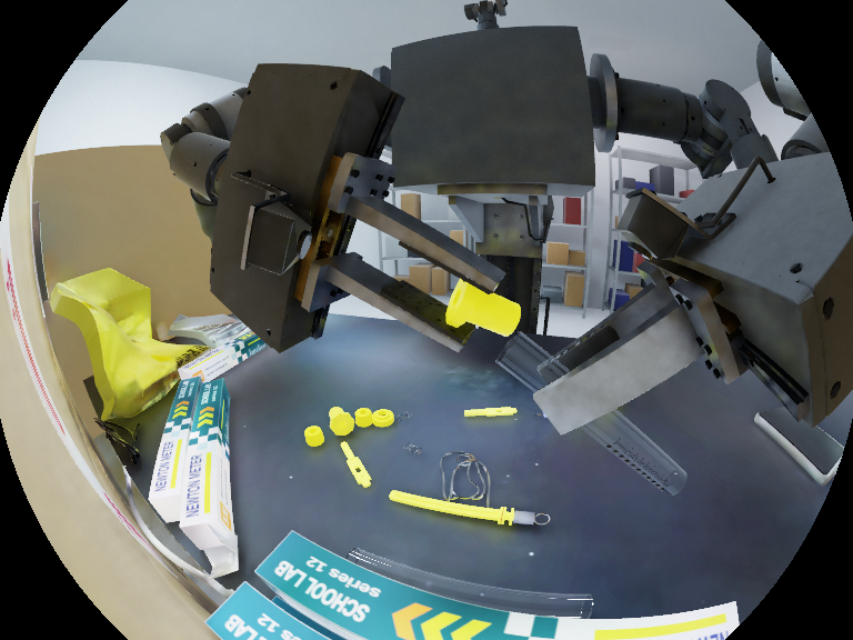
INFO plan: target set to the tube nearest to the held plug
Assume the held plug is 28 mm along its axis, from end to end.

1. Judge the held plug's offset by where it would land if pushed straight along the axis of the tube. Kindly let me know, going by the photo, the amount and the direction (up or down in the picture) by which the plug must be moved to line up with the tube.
Down, 10.9 mm
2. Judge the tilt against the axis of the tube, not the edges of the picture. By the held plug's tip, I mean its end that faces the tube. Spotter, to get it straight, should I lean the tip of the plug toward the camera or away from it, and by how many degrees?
Toward the camera, 19°
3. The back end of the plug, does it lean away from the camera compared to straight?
No
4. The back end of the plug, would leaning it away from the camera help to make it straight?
Yes
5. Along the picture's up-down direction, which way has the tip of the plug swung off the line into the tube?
Upward
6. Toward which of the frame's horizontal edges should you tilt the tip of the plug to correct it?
Toward the bottom edge
